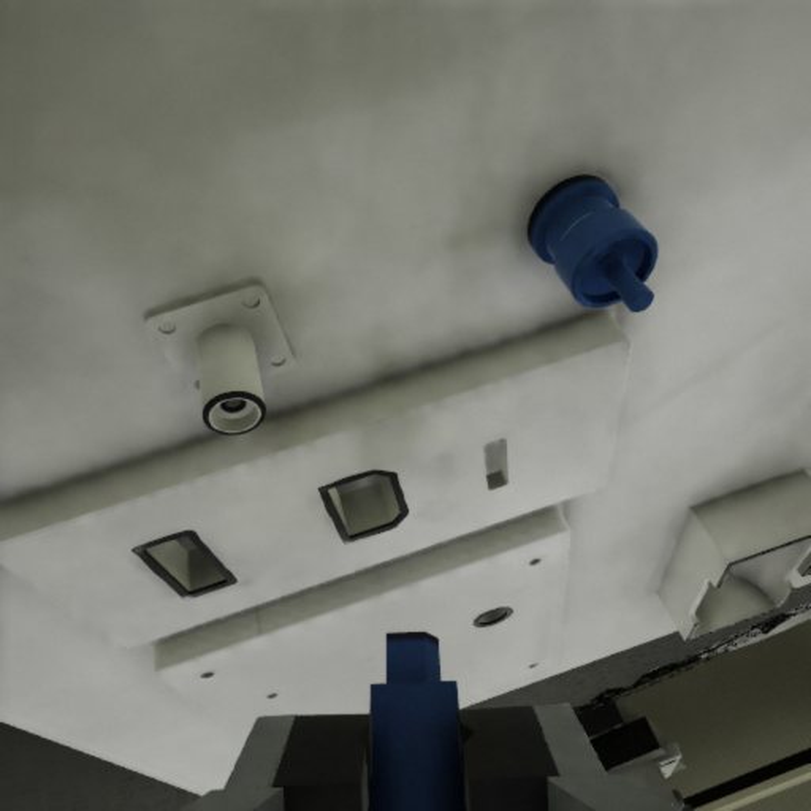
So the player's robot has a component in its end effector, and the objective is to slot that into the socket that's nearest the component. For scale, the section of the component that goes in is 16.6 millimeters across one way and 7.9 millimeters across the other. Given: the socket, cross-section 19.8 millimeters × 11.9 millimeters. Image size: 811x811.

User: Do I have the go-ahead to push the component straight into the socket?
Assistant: Not yet. Tilt the component's rear end 14 degrees right and 10 degrees to the far side, pivoting on its leading end. Turn it 8 degrees counterclockwise, as seen from its rear end. Move the component 4 mm to the far side. Then guide it straight in.

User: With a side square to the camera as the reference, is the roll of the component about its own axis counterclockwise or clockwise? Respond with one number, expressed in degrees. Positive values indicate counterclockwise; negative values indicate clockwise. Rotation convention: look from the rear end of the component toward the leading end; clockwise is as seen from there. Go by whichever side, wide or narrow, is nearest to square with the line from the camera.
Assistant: +1
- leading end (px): (413, 659)
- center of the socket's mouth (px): (367, 506)
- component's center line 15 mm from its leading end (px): (417, 760)
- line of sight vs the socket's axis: 58 degrees
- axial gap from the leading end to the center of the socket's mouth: 33 mm
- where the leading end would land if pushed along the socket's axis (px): (365, 494)
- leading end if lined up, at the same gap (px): (414, 669)
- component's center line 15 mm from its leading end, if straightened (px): (443, 761)
